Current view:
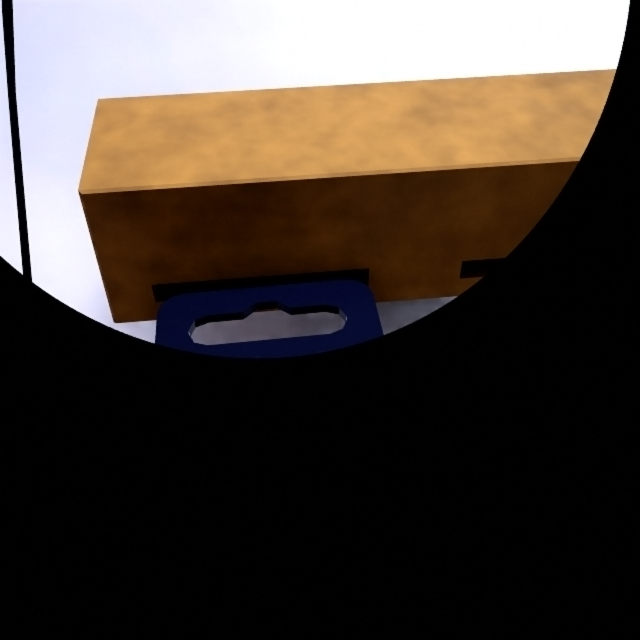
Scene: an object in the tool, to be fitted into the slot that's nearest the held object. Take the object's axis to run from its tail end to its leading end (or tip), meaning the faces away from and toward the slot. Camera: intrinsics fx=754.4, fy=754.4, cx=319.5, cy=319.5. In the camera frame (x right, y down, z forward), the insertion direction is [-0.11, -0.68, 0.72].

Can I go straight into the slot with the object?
Not yet. Shift the object 3.5 mm further from the camera. Then guide it straight in.

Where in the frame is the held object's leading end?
(264, 289)

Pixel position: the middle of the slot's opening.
(262, 285)

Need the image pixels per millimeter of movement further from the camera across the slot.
3.7

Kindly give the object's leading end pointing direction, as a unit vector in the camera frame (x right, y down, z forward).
[-0.11, -0.67, 0.73]

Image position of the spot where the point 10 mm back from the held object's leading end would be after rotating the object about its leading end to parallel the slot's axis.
(267, 325)

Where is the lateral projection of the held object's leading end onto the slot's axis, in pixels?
(263, 303)

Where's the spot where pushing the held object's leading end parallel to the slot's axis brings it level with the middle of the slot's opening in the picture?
(263, 272)
